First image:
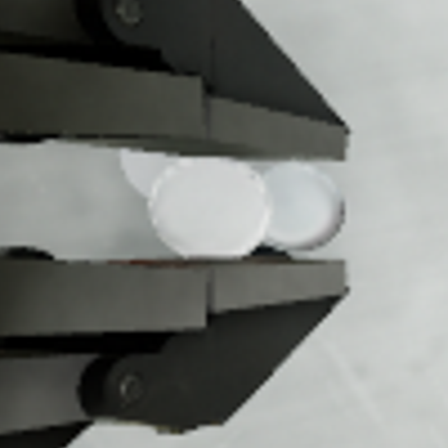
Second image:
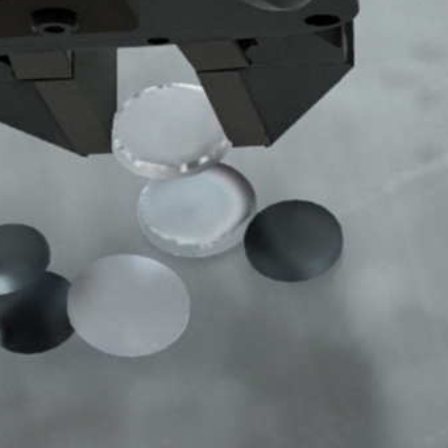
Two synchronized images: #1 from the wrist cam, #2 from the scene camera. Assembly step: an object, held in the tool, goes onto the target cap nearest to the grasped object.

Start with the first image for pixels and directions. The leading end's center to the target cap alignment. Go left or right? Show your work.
Leading end at (213, 208), target cap at (295, 208)
Gap along the axis ≈ 26.9 mm
Pushed straight on, it lands at (240, 202)
Its miss has a component of 54.5 px left
Scale that way ≈ 5.23 px/mm
Offset = 54.5 / 5.23 = 10.4 mm
Answer: right
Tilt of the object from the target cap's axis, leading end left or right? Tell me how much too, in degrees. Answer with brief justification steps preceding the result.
Leading end at (213, 208)
10 mm back along its center line: (206, 209)
If it were straight, that would be at (201, 210)
The difference has a component of 4.6 px right
At about 6.65 px/mm, that's 4.6 / 6.65 = 0.7 mm
Its rear end leans asin(0.7 / 10) = 4° that way, so its leading end points left
Answer: left, 4 degrees
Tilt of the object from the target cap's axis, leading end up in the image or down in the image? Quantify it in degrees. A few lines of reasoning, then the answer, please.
Leading end at (213, 208)
10 mm back along its center line: (206, 209)
If it were straight, that would be at (201, 210)
The difference has a component of 0.9 px up in the image
At about 5.87 px/mm, that's 0.9 / 5.87 = 0.2 mm
Its rear end leans asin(0.2 / 10) = 1° that way, so its leading end points down in the image
Answer: down, 1 degree
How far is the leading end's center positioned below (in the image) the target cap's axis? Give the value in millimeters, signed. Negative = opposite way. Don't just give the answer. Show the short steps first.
Leading end at (213, 208), target cap at (295, 208)
Gap along the axis ≈ 26.9 mm
Pushed straight on, it lands at (240, 202)
Its miss has a component of 6.4 px up in the image
Scale that way ≈ 4.72 px/mm
Offset = 6.4 / 4.72 = 1.4 mm
Answer: -1.4
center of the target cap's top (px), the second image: (196, 201)
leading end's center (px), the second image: (172, 136)
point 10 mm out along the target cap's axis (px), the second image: (191, 159)
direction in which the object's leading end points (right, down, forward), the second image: [0.11, 0.72, 0.69]
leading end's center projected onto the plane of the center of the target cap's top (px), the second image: (186, 250)
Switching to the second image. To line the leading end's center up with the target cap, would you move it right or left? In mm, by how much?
right, 2.5 mm
